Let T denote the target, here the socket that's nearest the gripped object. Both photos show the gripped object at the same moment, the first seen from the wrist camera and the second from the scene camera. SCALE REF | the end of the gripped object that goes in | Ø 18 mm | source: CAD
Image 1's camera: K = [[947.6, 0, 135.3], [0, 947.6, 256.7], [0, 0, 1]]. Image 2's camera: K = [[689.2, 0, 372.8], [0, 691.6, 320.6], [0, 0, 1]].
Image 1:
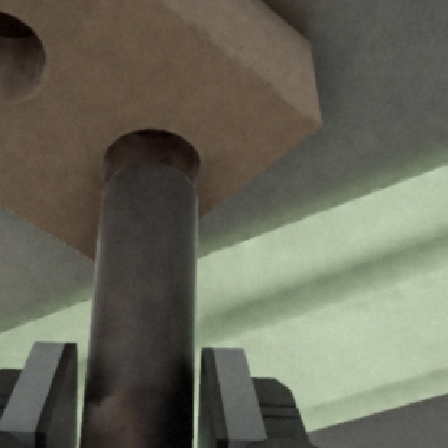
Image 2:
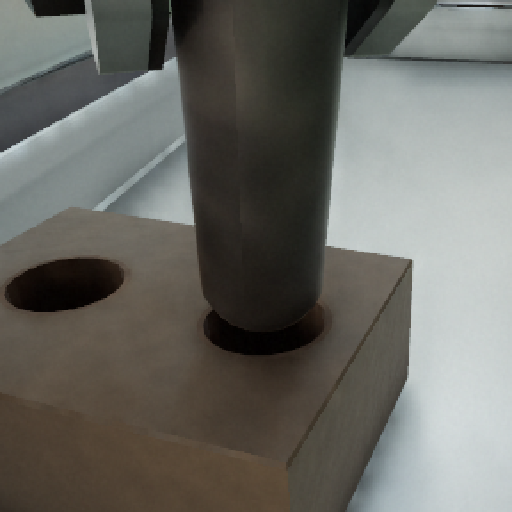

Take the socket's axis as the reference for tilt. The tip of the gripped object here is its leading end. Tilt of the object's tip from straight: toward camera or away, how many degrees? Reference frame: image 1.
Toward, 16.5°
